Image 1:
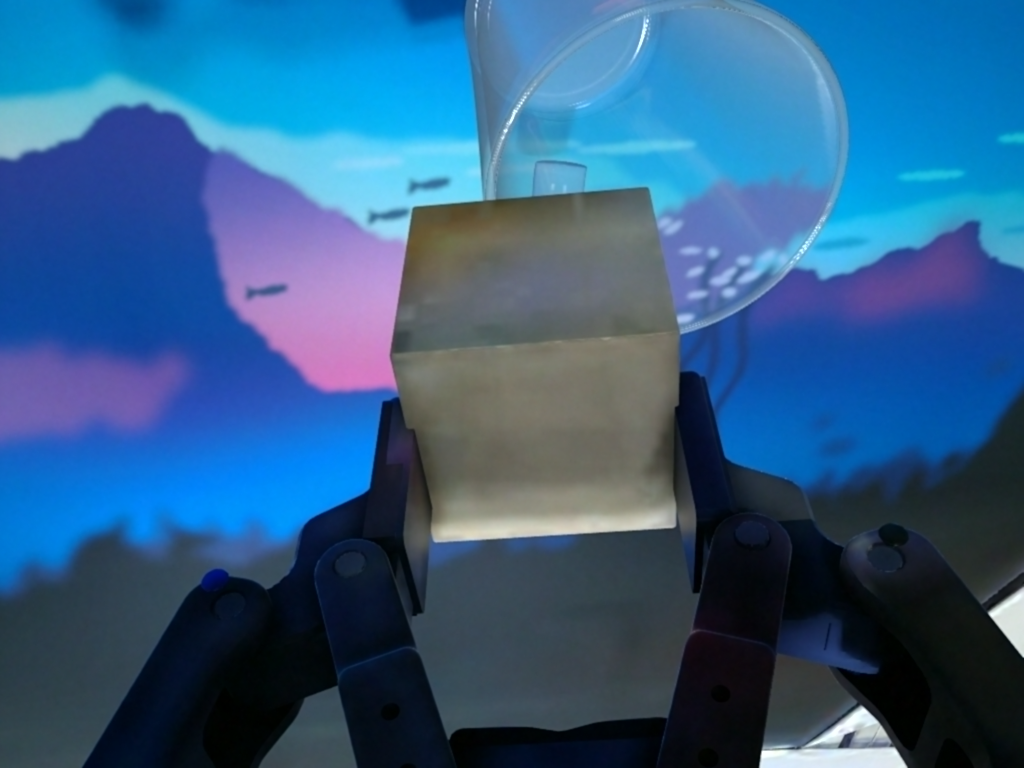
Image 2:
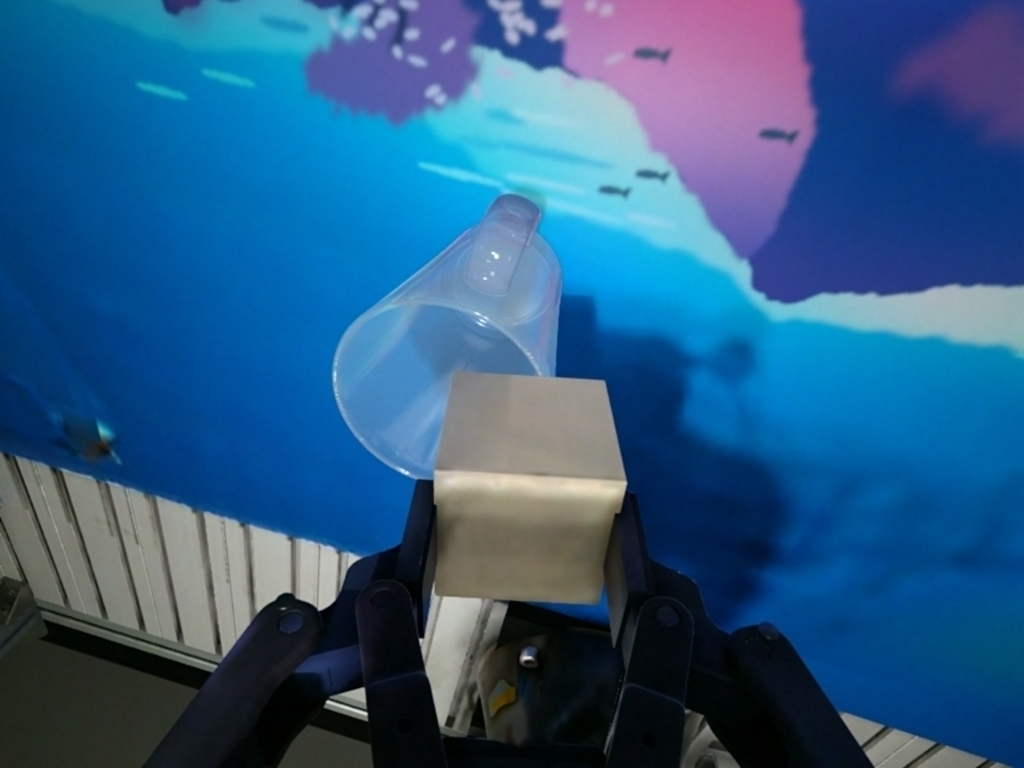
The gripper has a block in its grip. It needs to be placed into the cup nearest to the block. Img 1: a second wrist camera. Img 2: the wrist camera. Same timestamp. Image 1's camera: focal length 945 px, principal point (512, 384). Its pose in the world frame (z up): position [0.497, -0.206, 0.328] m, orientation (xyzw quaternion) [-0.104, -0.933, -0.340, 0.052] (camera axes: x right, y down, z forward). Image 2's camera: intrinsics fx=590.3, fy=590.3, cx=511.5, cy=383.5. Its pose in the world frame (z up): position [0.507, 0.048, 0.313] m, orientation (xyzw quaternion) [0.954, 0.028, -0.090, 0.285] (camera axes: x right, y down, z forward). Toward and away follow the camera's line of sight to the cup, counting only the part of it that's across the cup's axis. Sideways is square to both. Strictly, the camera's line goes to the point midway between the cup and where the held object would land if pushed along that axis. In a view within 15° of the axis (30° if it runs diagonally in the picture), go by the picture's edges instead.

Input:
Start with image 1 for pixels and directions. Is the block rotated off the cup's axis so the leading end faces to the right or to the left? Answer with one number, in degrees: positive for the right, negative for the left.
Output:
10

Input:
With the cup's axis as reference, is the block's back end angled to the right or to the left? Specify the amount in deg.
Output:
10° left

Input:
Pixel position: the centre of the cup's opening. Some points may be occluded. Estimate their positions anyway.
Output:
(670, 190)

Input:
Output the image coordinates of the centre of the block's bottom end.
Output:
(539, 293)

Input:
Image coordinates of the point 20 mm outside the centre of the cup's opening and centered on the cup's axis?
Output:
(696, 231)

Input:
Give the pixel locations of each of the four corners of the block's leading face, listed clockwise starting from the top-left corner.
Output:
(411, 205), (649, 184), (649, 369), (445, 384)

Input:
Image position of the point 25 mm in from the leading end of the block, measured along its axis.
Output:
(541, 363)

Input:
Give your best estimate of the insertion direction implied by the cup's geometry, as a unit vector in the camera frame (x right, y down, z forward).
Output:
[-0.17, -0.62, 0.76]

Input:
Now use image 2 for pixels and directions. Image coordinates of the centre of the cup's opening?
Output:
(439, 403)

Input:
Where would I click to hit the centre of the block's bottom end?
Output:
(523, 435)

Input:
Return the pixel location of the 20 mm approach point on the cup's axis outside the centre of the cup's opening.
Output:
(423, 434)

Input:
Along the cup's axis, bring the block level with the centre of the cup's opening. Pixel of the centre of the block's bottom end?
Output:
(533, 401)

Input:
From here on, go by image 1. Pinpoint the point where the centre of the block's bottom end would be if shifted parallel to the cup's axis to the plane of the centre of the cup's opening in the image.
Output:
(522, 246)

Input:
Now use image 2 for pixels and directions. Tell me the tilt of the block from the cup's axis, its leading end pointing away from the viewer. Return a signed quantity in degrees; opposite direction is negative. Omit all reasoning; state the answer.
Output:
3
